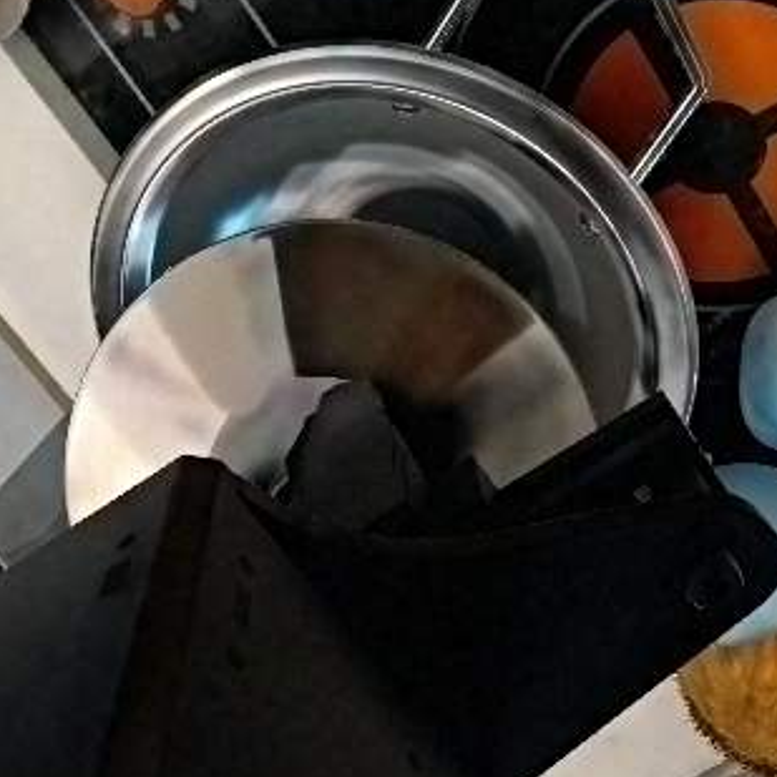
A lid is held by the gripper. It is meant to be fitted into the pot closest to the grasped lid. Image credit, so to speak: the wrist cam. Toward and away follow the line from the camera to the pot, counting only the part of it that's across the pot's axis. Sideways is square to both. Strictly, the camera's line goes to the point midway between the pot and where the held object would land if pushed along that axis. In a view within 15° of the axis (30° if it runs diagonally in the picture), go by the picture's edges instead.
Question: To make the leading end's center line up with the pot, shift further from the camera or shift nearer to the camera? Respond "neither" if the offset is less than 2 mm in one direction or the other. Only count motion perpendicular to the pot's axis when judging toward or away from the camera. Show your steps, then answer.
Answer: Leading end at [332, 491], pot at [379, 349]
Gap along the axis ≈ 24.4 mm
Pushed straight in, it lands at [376, 405]
Its miss has a component of 51.0 px further from the camera
Scale that way ≈ 4.87 px/mm
Offset = 51.0 / 4.87 = 10.5 mm
So: nearer
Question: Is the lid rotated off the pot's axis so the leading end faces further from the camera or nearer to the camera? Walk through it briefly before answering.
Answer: Leading end at [332, 491]
10 mm back along its center line: [321, 511]
If it were straight, that would be at [311, 533]
The difference has a component of 20.4 px nearer to the camera
At about 5.14 px/mm, that's 20.4 / 5.14 = 4.0 mm
Its back end leans asin(4.0 / 10) = 24° that way, so its leading end points further from the camera
So: further
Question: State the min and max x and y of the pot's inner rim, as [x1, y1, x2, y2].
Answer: [130, 91, 651, 559]
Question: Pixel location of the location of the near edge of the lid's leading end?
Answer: [459, 251]
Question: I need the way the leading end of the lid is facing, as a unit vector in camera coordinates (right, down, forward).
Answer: [0.06, -0.14, 0.99]
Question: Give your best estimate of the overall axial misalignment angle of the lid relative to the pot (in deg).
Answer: 23
